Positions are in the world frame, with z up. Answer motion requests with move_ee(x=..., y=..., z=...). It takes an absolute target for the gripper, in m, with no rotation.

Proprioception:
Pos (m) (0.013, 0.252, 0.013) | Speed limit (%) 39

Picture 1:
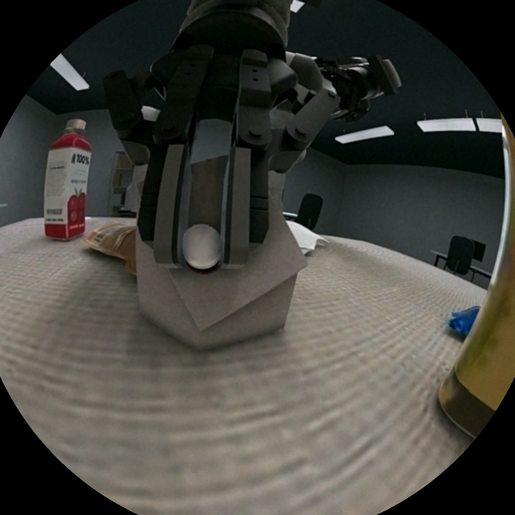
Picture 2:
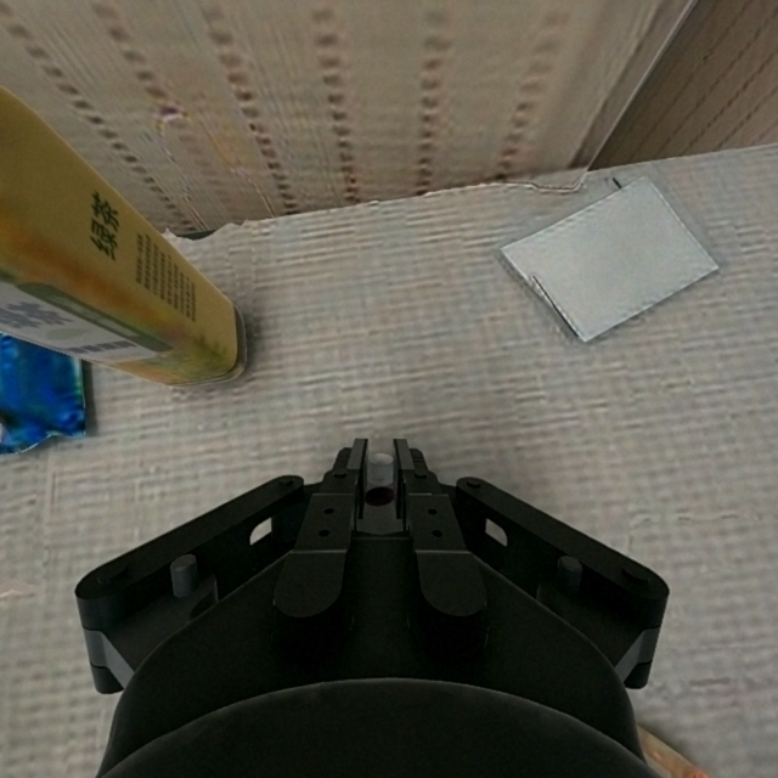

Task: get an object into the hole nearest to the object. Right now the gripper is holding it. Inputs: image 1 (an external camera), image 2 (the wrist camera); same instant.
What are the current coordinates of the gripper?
(0.013, 0.252, 0.013)
